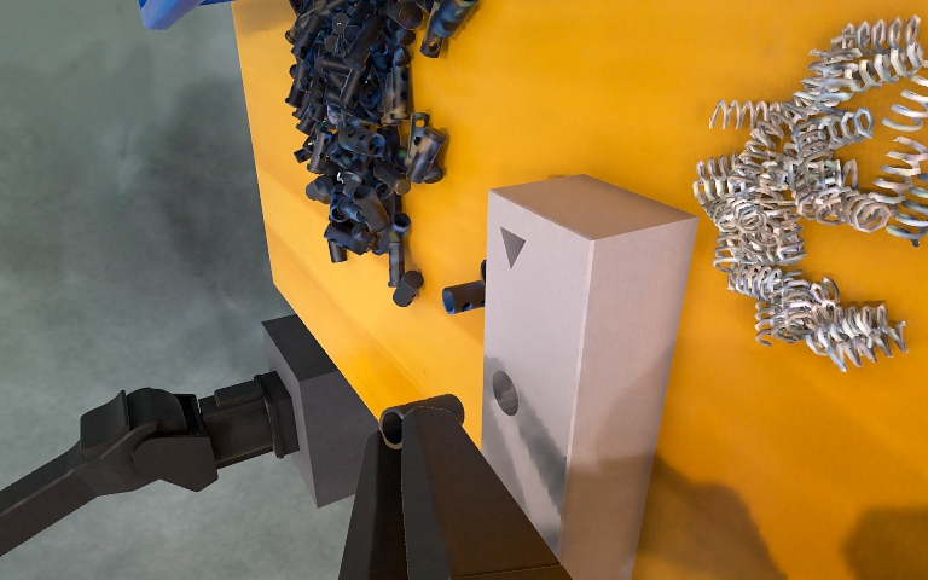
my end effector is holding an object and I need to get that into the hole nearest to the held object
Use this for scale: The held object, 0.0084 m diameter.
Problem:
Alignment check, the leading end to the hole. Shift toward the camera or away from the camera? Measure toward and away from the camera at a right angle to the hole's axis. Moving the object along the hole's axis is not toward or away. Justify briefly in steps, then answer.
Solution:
Leading end at (451,411), hole at (505,393)
Gap along the axis ≈ 15.7 mm
Pushed straight in, it lands at (509,392)
Its miss has a component of 4.7 px toward the camera
Scale that way ≈ 1.97 px/mm
Offset = 4.7 / 1.97 = 2.4 mm
So: Away

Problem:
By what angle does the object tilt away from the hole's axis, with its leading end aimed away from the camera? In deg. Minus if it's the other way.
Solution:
+25

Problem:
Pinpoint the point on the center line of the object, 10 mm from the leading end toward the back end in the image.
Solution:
(420,420)

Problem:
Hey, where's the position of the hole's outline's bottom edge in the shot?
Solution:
(512,416)

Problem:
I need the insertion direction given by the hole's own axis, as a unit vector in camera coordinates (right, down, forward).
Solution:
[0.87, -0.21, 0.45]

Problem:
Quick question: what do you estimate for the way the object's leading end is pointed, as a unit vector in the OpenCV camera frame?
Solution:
[0.63, -0.03, 0.77]

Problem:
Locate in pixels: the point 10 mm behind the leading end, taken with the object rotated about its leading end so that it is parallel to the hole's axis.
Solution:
(411,425)
